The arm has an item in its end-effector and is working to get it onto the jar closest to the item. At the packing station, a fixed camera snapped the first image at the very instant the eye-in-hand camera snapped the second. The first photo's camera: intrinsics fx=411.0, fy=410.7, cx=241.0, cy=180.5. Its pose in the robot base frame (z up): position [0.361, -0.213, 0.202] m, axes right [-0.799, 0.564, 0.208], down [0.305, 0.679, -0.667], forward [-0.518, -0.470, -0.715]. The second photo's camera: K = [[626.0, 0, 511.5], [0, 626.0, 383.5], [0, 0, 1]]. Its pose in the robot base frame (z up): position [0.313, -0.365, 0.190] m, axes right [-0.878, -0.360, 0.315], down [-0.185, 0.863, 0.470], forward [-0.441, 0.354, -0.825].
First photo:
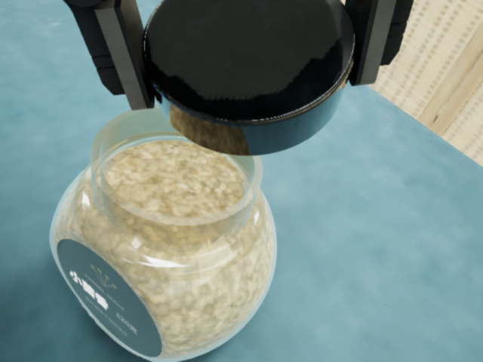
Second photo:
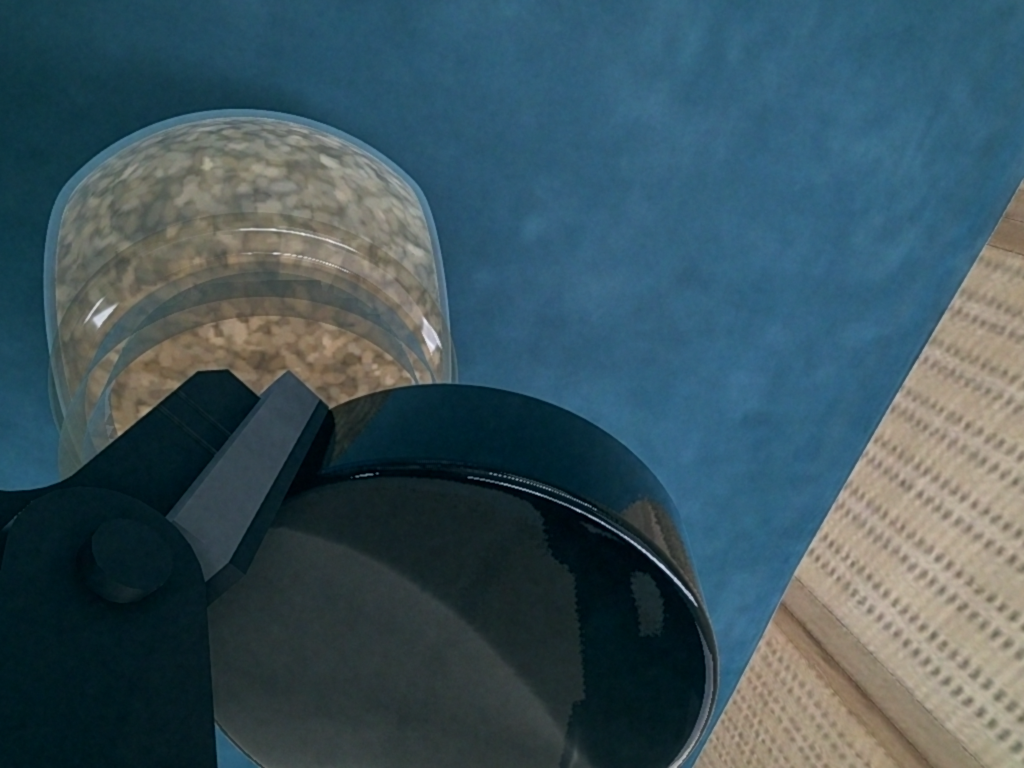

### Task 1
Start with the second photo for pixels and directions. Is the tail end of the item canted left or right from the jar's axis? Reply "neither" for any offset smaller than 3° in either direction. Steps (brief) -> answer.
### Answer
Leading end at (463, 578)
10 mm back along its center line: (453, 632)
If it were straight, that would be at (482, 631)
The difference has a component of 28.1 px left
At about 7.44 px/mm, that's 28.1 / 7.44 = 3.8 mm
Its tail end leans asin(3.8 / 10) = 22° that way, so its leading end points right
=> left
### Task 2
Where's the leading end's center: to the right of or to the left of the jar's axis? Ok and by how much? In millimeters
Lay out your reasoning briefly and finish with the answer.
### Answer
Leading end at (463, 578), jar at (275, 468)
Gap along the axis ≈ 27.4 mm
Pushed straight on, it lands at (426, 470)
Its miss has a component of 147.4 px right
Scale that way ≈ 5.86 px/mm
Offset = 147.4 / 5.86 = 25.2 mm
=> right, 25.2 mm
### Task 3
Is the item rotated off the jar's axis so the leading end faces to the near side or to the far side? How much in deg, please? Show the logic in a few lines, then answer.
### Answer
If it were straight, the item would be seen about 48° from end-on
It's seen about 45° from end-on
Its tail end leans 48 - 45 = 3° to the near side, so its leading end points to the far side
=> far side, 3°
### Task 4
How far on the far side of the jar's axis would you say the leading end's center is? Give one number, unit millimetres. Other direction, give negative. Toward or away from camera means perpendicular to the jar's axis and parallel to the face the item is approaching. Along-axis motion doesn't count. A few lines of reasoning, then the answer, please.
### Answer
The second photo: leading end at (463, 578), jar at (275, 468)
The first photo: leading end at (249, 73), jar at (180, 156)
Let g be the gap along the axis, d the offset away from the second photo's camera, and s the offset to the right in the second photo
s ≈ 25.2 mm
In the second photo it looks 17.7 mm out along the axis: 0.58 g + 0.8 d - 0.16 s = 17.7
In the first photo it looks 32.0 mm out along the axis: 0.72 g - 0.36 d + 0.6 s = 32.0
Solving: g = 27.2 mm, d = 7.5 mm
=> +7.5
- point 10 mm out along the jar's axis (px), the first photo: (183, 135)
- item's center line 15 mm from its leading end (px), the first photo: (248, 42)
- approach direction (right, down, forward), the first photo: [-0.21, 0.67, 0.71]
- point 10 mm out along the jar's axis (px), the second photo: (276, 505)
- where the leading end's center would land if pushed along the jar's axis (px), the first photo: (233, 133)
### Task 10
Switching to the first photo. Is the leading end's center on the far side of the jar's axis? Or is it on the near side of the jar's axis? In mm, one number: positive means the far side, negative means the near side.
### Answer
+19.2
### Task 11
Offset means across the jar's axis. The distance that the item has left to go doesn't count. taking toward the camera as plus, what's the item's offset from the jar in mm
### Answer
-19.2 mm
